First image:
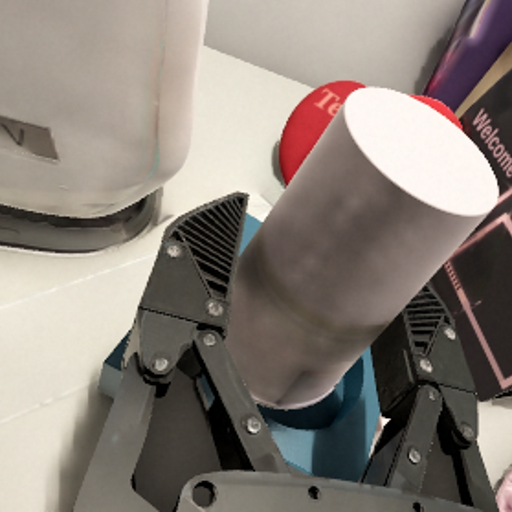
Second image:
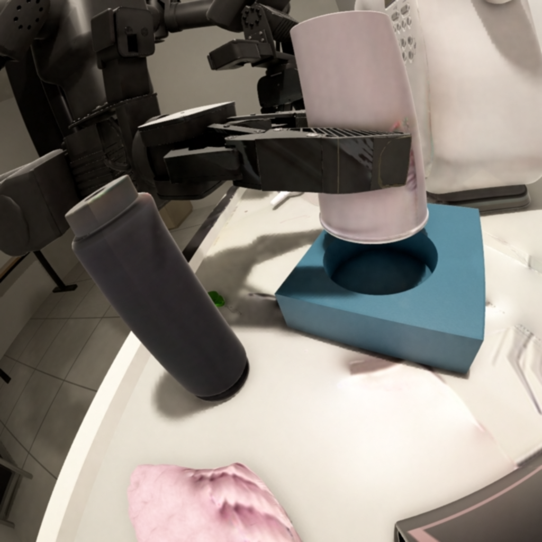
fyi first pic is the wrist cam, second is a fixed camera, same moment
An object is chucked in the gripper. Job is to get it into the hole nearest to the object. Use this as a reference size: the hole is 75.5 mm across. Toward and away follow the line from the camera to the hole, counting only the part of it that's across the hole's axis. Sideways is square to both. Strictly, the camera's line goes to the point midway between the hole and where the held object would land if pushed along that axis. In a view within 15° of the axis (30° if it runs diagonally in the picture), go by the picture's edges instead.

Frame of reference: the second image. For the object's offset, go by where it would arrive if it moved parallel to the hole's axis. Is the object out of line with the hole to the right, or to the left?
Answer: left

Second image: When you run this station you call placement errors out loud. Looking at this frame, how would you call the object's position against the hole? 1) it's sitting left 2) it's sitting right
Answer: 1

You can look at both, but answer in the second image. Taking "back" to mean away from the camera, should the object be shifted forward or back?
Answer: forward

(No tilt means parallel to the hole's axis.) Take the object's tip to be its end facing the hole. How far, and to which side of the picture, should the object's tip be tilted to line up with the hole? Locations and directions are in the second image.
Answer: 2° to the right

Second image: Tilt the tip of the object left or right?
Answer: Right

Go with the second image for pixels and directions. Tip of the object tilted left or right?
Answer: Left
